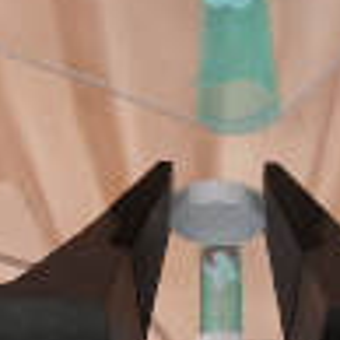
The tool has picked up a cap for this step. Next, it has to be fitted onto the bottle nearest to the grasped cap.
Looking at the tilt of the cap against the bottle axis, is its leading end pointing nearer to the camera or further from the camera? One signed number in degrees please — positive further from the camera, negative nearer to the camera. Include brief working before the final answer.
Leading end at (217, 203)
10 mm back along its center line: (217, 236)
If it were straight, that would be at (218, 235)
The difference has a component of 1.3 px further from the camera
At about 1.91 px/mm, that's 1.3 / 1.91 = 0.7 mm
Its rear end leans asin(0.7 / 10) = 4° that way, so its leading end points nearer to the camera
=> -4

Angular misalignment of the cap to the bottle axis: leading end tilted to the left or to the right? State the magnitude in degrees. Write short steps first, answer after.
Leading end at (217, 203)
10 mm back along its center line: (217, 236)
If it were straight, that would be at (218, 235)
The difference has a component of 0.8 px to the left
At about 3.79 px/mm, that's 0.8 / 3.79 = 0.2 mm
Its rear end leans asin(0.2 / 10) = 1° that way, so its leading end points to the right
=> Right, 1°

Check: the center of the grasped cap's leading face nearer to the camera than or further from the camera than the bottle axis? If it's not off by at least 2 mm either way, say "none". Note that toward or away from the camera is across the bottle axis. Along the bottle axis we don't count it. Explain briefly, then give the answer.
Leading end at (217, 203), bottle at (237, 108)
Gap along the axis ≈ 16.4 mm
Pushed straight on, it lands at (217, 155)
Its miss has a component of 46.7 px further from the camera
Scale that way ≈ 2.32 px/mm
Offset = 46.7 / 2.32 = 20.1 mm
=> Further

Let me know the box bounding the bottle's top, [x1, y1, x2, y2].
[193, 78, 281, 136]

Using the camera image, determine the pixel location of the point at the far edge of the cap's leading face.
(218, 226)

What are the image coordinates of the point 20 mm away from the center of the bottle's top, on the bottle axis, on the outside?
(239, 170)

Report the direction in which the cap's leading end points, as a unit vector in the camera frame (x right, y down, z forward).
[0.01, -0.89, 0.46]

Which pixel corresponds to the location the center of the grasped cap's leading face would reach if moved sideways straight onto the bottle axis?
(238, 158)
